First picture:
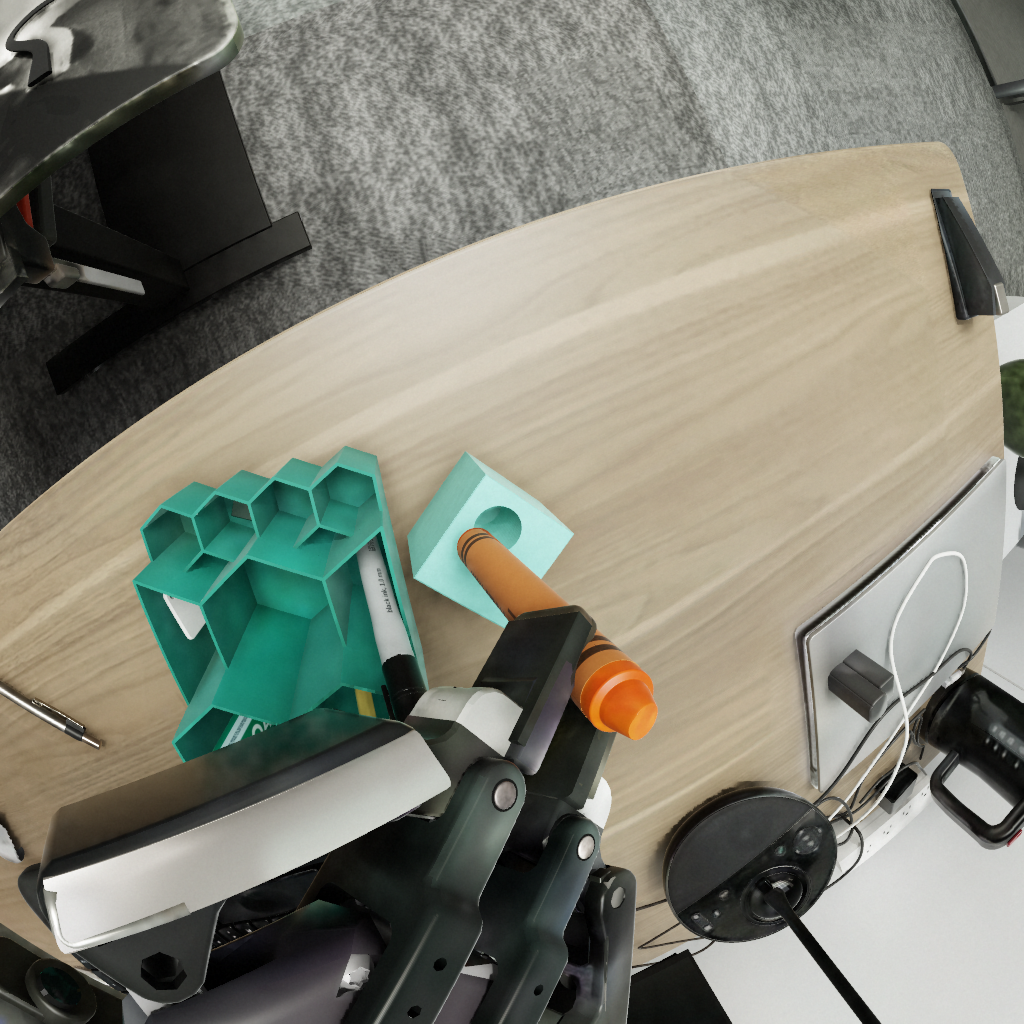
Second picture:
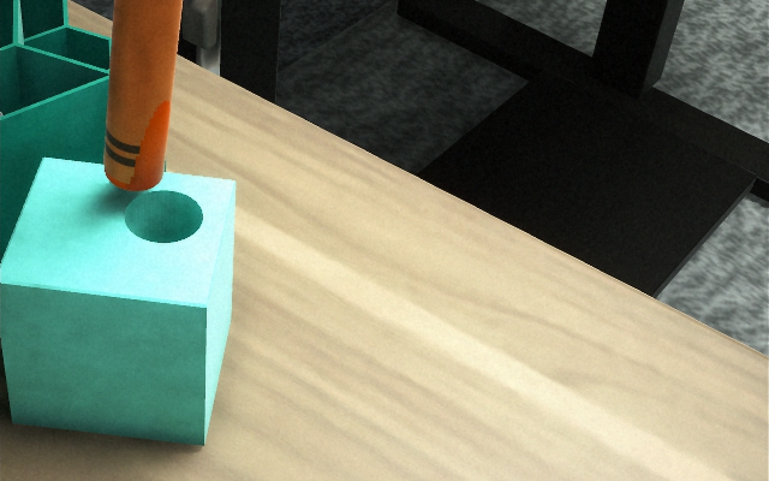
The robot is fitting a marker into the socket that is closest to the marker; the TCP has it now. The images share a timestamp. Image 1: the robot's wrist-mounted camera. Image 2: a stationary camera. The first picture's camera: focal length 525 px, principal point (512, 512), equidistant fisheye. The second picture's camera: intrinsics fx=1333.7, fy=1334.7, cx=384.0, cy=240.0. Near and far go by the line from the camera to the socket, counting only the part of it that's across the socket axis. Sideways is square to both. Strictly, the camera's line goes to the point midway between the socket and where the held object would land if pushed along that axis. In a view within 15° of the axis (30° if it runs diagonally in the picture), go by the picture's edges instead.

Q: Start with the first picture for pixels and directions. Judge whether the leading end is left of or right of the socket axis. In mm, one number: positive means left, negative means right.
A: +10.4
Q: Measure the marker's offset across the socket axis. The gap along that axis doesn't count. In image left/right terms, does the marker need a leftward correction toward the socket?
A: No
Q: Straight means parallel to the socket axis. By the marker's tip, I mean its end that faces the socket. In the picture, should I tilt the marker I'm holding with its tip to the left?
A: No
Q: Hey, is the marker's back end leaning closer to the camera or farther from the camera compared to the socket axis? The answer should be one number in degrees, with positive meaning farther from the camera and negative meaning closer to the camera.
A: -0.1
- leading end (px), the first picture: (475, 545)
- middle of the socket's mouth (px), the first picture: (497, 529)
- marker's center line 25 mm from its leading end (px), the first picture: (495, 567)
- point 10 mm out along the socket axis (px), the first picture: (503, 538)
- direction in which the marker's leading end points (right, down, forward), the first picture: [-0.32, -0.22, 0.92]
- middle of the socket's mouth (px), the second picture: (163, 216)
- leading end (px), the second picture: (134, 171)
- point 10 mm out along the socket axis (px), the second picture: (163, 185)
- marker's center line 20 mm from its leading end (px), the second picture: (139, 110)
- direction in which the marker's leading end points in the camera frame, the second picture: [-0.20, 0.68, 0.71]
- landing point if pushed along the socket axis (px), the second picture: (134, 194)
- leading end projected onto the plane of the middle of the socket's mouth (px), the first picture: (472, 539)
